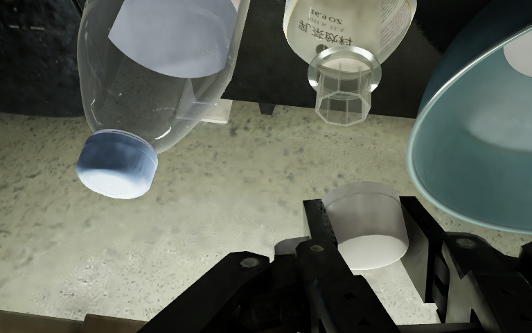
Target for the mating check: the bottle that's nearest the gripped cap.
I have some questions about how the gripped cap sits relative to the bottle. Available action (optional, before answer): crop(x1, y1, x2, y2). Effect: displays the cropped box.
crop(230, 10, 470, 250)
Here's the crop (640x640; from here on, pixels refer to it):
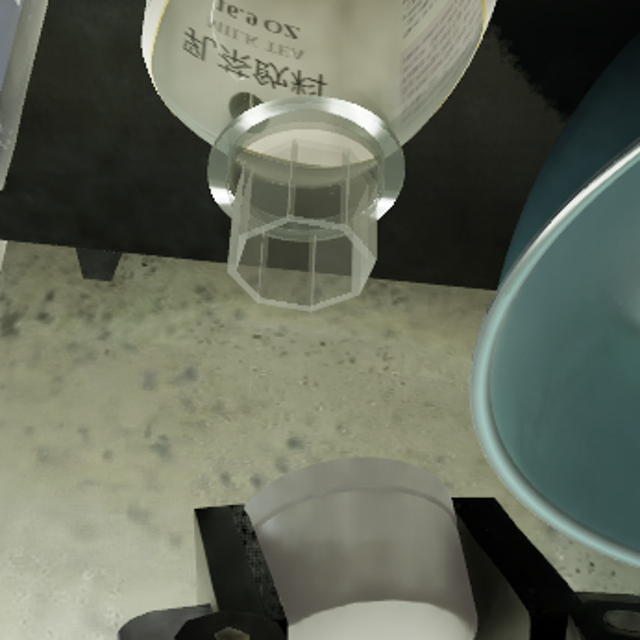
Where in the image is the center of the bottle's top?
x=300, y=265
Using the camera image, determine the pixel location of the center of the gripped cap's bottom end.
x=343, y=519
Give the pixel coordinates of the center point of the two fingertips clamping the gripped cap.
x=340, y=568
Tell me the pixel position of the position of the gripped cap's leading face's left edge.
x=237, y=528
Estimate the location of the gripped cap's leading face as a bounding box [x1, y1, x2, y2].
[237, 456, 451, 573]
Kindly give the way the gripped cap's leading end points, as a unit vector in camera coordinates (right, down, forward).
[-0.02, -0.78, 0.62]
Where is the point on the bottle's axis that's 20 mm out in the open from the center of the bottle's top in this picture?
x=295, y=367
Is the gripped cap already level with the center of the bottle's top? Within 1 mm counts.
No
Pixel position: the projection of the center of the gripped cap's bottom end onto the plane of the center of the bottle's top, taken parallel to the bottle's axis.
x=349, y=257
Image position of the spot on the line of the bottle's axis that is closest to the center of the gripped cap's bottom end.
x=287, y=523
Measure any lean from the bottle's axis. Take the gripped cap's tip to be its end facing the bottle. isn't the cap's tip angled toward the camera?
no
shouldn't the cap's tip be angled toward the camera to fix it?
yes
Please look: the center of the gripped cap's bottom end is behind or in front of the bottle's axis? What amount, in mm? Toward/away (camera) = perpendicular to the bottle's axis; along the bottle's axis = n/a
2.2 mm in front
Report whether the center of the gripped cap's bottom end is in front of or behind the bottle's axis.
In front
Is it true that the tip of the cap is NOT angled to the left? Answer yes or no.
no
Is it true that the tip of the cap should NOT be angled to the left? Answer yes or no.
yes
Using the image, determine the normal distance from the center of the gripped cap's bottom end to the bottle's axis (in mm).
8.0
